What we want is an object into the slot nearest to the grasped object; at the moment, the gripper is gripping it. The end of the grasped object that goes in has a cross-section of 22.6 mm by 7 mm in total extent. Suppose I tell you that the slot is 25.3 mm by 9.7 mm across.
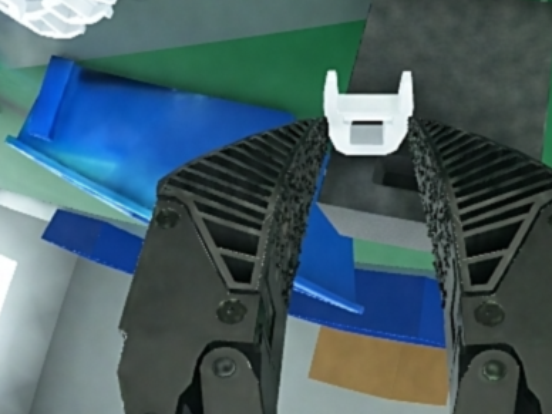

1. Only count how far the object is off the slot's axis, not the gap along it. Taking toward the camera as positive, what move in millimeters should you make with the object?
12.2 mm
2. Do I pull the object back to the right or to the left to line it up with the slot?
right
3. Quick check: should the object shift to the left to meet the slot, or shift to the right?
It should shift to the right.
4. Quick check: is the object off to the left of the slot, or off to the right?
It's off to the left.
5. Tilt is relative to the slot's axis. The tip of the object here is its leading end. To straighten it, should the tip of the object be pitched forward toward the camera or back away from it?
The tip should be pitched back away from the camera.
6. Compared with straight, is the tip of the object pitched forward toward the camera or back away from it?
The tip is pitched forward toward the camera.
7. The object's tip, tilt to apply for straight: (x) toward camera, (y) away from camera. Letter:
y
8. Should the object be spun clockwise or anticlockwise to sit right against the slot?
clockwise
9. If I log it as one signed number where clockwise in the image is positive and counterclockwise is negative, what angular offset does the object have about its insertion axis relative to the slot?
-15°
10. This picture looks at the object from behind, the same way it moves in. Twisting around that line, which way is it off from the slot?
Counterclockwise.
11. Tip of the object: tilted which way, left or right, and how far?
12° to the left
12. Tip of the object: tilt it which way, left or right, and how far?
12° to the right
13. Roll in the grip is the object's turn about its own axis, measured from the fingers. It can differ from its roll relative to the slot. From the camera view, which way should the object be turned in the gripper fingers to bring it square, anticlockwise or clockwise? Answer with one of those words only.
clockwise
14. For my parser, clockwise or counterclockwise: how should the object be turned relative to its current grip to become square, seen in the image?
clockwise
